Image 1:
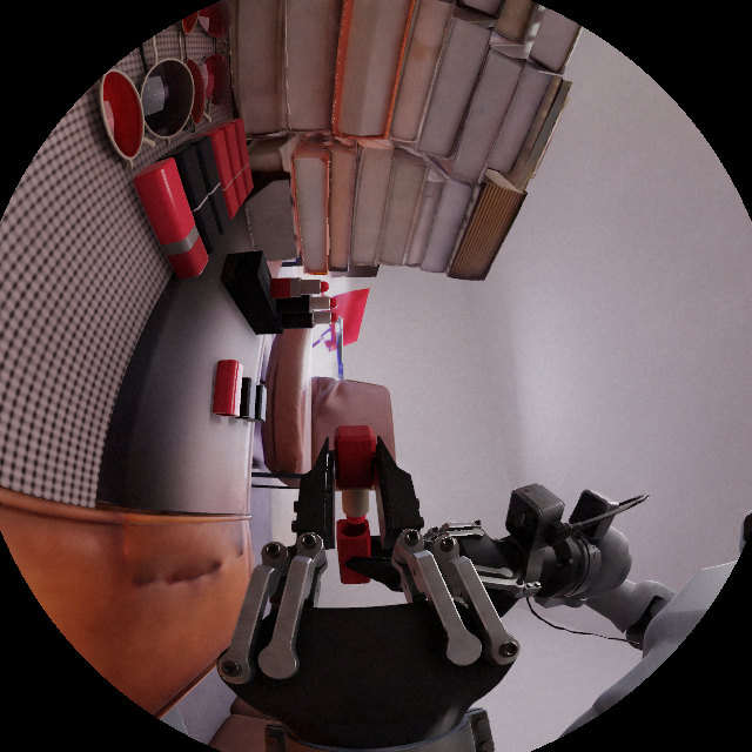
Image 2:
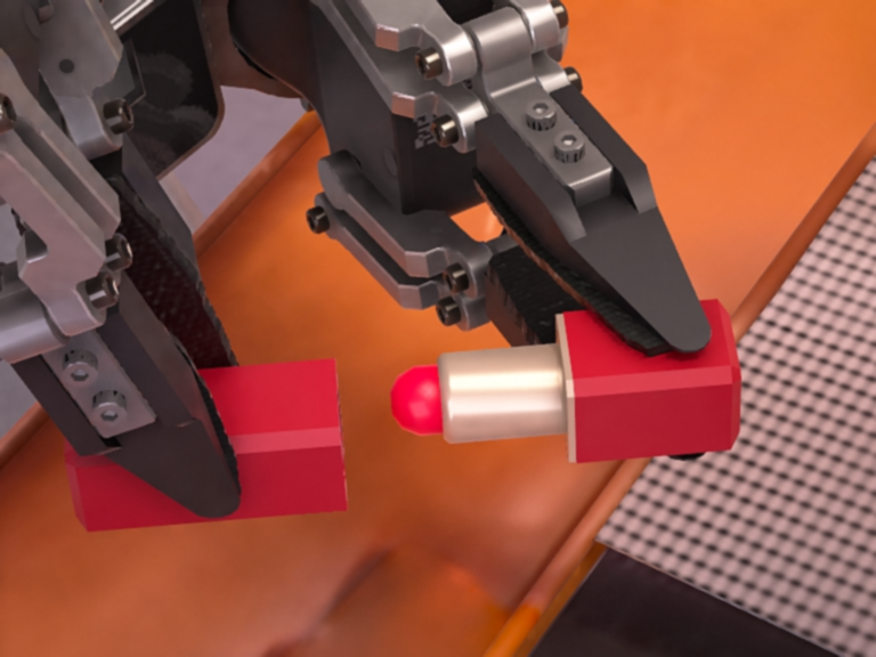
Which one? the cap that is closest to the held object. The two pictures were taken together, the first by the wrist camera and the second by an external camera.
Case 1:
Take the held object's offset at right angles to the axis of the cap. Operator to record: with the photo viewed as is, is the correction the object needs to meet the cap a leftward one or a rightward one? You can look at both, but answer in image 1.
Leftward
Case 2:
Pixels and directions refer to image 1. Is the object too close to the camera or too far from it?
Too close
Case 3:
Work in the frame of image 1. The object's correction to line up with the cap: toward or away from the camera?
Away
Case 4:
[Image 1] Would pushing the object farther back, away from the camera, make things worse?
No
